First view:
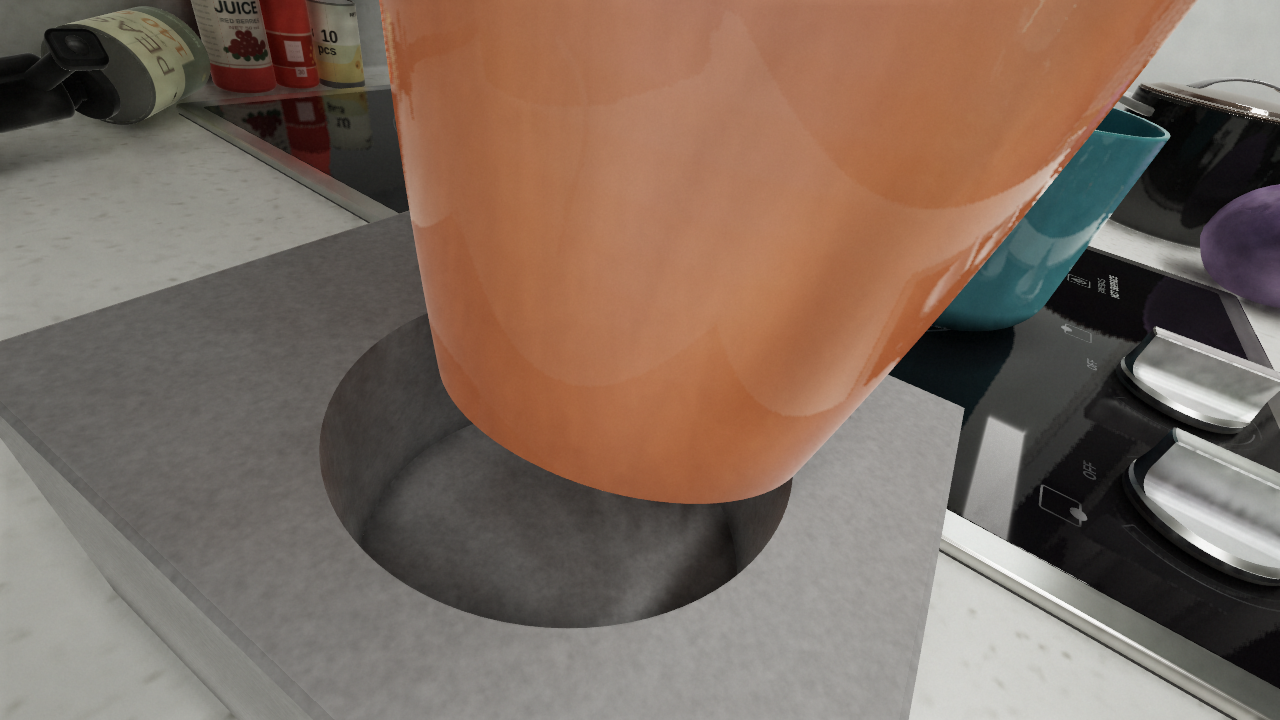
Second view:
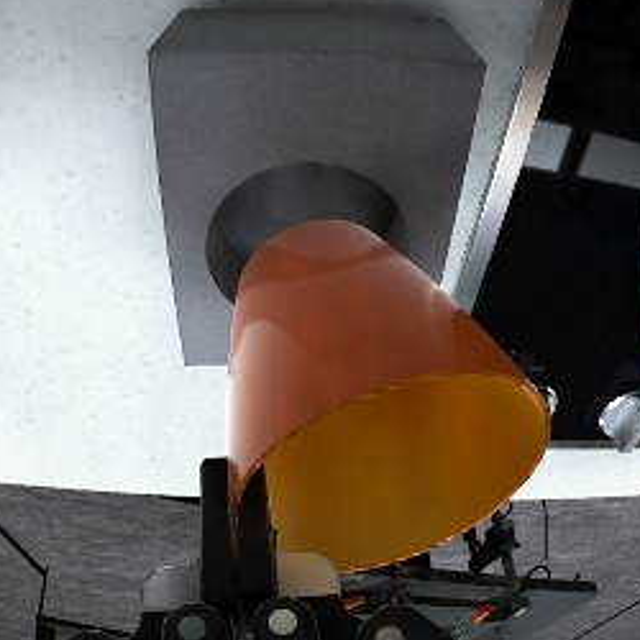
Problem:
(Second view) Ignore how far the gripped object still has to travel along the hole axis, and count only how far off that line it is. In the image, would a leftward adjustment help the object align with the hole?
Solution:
Yes
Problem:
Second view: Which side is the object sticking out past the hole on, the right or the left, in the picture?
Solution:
right
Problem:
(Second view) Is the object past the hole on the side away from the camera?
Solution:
Yes
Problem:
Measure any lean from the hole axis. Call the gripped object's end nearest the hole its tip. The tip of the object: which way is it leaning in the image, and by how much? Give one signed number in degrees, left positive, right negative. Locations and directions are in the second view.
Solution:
13°
